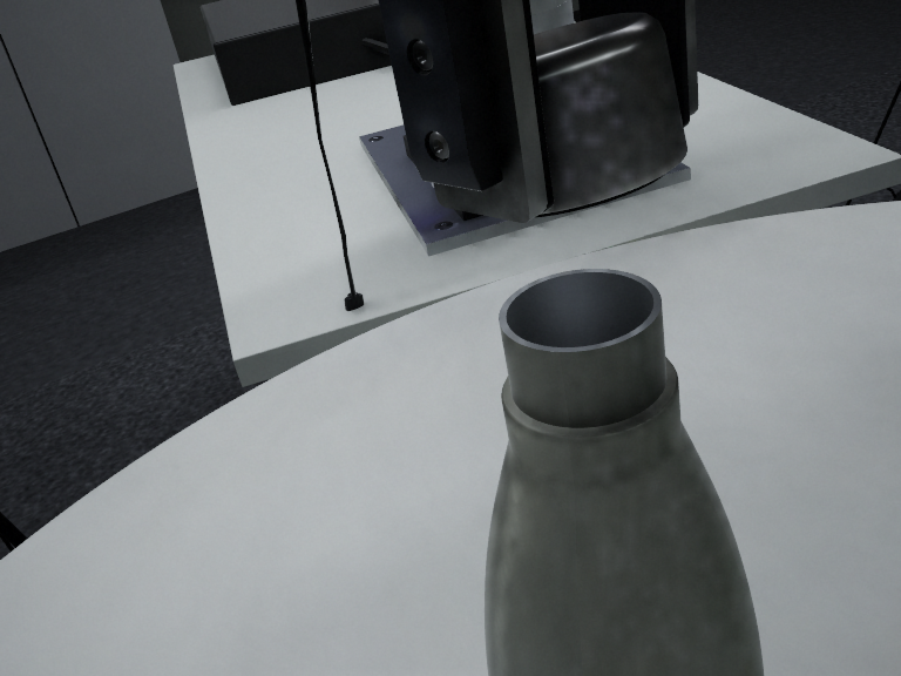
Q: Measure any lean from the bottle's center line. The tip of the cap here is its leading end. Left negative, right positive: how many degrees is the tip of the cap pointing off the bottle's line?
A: 7°
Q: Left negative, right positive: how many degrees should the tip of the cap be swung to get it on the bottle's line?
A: -7°
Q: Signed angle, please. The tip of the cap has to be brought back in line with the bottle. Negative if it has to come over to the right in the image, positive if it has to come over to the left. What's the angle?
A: 7°
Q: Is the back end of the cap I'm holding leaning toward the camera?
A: No.
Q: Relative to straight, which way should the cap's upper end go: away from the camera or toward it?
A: Its upper end should go toward the camera.
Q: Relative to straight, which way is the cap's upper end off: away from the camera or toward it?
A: Its upper end is off away from the camera.
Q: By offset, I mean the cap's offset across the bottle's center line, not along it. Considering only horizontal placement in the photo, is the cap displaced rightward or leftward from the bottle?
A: It's displaced rightward.
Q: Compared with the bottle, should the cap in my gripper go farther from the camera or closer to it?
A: It should go closer to the camera.
